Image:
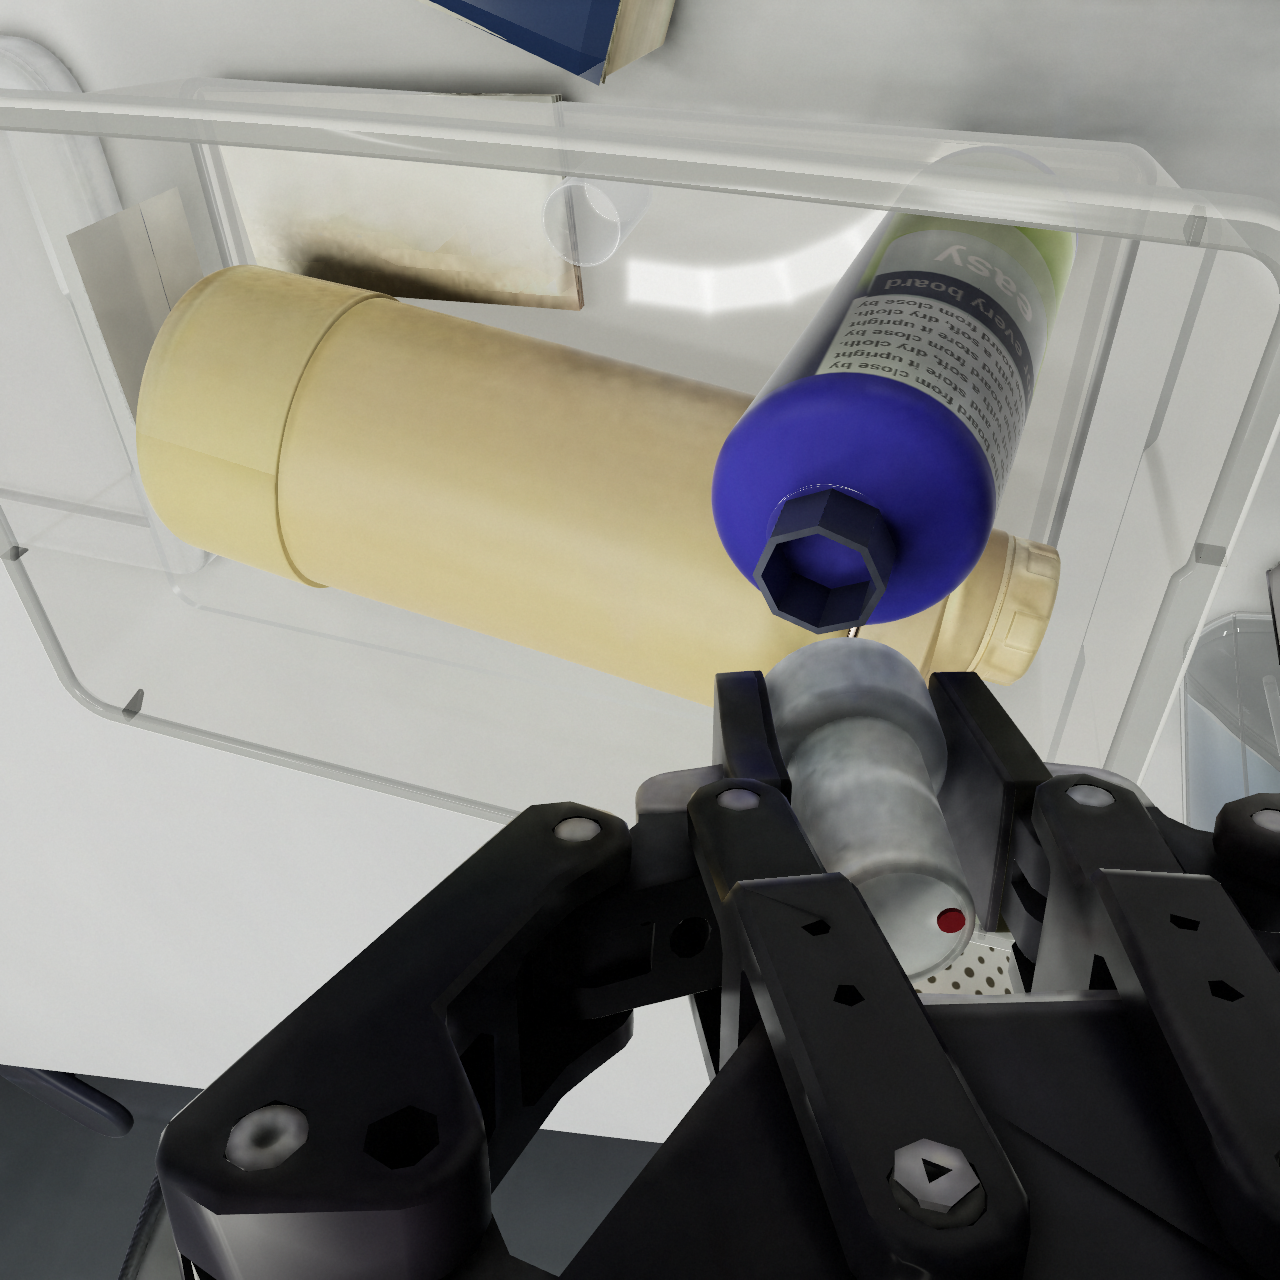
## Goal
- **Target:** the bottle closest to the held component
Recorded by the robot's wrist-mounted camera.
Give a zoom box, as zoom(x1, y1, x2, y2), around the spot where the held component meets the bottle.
zoom(460, 360, 1120, 1020)
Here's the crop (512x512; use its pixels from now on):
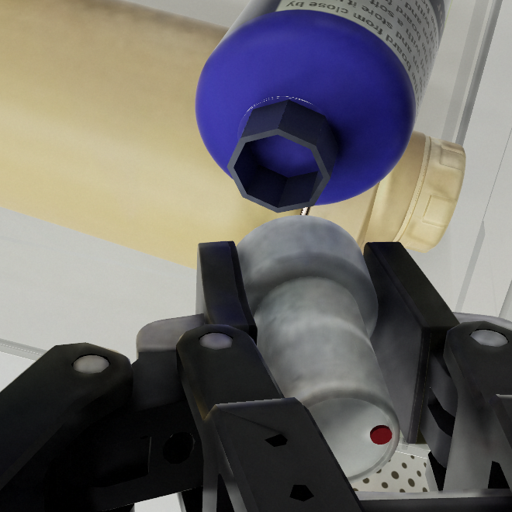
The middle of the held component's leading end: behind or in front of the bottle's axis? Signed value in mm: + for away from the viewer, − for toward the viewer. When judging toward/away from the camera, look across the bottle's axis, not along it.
3.4
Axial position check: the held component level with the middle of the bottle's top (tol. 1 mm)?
no
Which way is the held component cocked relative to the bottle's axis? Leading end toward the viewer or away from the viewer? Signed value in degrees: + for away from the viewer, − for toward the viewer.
17
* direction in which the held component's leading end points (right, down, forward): [-0.02, -0.45, 0.89]
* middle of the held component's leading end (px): (293, 277)
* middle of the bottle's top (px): (277, 172)
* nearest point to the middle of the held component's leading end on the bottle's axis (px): (250, 250)
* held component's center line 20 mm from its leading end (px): (313, 334)
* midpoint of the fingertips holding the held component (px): (293, 286)
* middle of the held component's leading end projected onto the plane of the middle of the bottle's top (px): (316, 196)
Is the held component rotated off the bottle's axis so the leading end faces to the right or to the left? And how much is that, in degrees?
17° left
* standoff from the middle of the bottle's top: 26.4 mm
